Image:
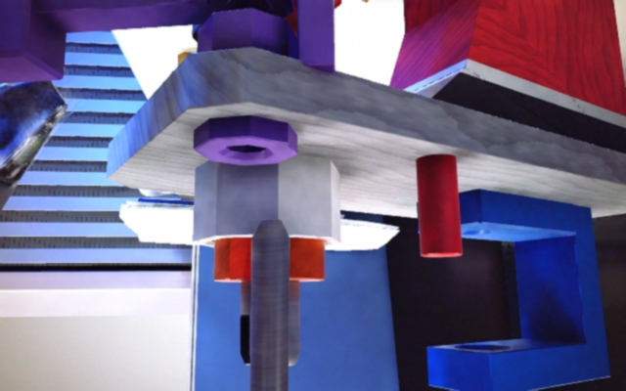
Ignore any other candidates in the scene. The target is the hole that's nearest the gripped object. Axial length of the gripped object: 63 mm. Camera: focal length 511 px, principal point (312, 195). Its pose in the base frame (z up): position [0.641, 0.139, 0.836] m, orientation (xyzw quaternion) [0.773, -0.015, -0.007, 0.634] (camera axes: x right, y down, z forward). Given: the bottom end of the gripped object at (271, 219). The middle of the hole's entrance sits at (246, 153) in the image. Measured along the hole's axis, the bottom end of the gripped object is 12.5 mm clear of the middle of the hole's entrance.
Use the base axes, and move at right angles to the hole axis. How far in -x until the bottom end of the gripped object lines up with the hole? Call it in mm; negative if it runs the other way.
4.7

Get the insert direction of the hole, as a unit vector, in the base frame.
[0.00, 0.00, -1.00]

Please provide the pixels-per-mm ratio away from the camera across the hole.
1.5

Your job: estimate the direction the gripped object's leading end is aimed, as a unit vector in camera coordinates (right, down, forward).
[0.01, -1.00, 0.03]

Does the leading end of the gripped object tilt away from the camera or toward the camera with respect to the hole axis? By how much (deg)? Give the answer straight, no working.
9° toward

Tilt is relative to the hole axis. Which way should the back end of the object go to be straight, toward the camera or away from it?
Toward the camera, by 9°.

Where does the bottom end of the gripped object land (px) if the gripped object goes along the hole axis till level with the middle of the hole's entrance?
(271, 153)

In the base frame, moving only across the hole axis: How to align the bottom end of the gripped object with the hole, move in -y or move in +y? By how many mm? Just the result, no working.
0.8 mm +y

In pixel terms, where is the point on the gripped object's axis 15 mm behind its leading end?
(270, 300)

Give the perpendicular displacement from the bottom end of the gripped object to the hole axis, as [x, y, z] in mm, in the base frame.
[-4.7, 0.8, 0.0]

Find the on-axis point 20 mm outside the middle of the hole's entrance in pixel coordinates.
(244, 259)

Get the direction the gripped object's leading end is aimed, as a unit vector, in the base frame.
[0.02, 0.16, -0.99]

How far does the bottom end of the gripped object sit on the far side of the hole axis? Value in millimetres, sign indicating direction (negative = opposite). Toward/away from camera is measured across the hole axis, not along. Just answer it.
0.2
